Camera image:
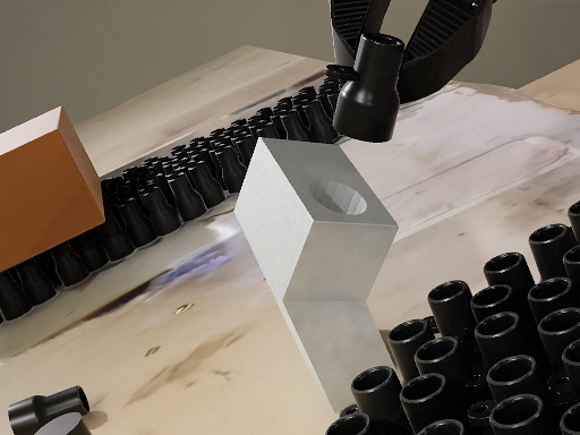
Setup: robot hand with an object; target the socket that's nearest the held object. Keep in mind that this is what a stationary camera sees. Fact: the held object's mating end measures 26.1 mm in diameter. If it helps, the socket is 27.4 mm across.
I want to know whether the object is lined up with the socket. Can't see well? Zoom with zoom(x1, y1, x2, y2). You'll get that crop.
zoom(160, 0, 470, 310)
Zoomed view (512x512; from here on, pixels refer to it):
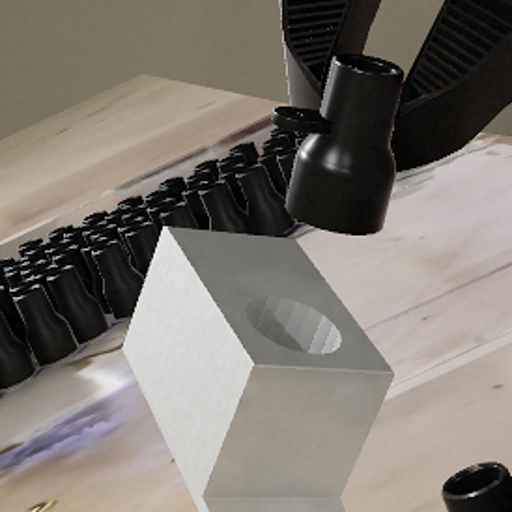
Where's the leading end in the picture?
(334, 216)
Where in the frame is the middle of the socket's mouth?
(293, 324)
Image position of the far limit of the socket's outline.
(302, 303)
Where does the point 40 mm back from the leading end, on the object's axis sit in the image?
(368, 68)
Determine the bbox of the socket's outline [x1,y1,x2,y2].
[246, 296, 341, 354]
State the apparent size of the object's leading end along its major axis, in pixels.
101 px
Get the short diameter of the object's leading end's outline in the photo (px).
32 px
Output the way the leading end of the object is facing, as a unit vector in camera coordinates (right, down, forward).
[-0.18, 0.89, 0.41]
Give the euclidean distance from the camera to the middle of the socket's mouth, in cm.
43.2 cm
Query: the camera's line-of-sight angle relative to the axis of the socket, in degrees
62°
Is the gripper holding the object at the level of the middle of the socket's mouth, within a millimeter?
no
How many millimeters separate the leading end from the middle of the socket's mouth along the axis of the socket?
34.2 mm
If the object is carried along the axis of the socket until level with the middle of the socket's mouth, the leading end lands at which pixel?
(291, 323)
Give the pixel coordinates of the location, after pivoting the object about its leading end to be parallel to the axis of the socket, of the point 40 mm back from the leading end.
(389, 78)
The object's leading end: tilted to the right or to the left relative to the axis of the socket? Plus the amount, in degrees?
right, 8°
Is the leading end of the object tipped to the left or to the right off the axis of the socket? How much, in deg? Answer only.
right, 8°
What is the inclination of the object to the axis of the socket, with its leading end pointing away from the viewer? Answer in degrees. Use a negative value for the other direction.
-5
